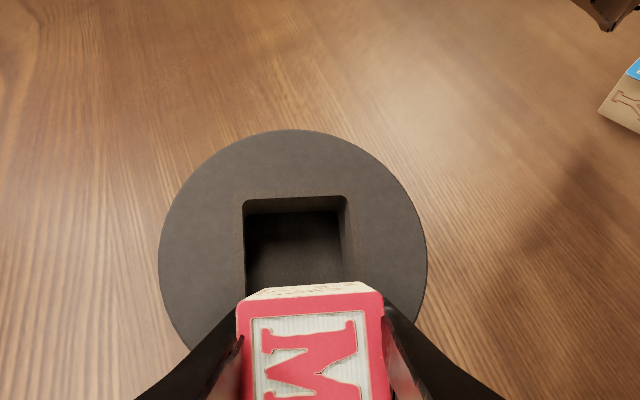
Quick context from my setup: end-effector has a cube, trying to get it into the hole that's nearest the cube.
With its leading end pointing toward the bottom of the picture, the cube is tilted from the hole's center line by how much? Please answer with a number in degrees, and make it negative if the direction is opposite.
-9
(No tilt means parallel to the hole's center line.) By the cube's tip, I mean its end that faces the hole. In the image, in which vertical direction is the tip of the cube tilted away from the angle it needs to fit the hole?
Up
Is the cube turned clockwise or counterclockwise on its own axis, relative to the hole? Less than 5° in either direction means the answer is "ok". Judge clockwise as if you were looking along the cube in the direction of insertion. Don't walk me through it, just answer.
ok
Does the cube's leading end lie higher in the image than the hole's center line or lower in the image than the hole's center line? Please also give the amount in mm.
lower, 27.0 mm
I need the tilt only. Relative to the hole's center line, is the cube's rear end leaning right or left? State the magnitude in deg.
left, 9°
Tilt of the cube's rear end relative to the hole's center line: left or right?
left
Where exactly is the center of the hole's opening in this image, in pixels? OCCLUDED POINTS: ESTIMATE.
(299, 249)
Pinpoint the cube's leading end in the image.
(316, 340)
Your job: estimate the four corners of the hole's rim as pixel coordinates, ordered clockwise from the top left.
(241, 199), (347, 194), (360, 301), (245, 312)
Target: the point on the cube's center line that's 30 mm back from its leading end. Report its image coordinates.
(313, 372)
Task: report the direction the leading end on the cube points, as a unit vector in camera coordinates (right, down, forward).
[0.00, 0.15, 0.99]
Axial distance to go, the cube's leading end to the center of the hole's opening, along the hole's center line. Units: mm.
Hard to tell when looking along the axis: about 0 to 13 mm. A side view would settle it.
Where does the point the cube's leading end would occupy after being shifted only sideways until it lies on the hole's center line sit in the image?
(303, 242)
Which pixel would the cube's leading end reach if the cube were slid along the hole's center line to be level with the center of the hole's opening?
(311, 339)
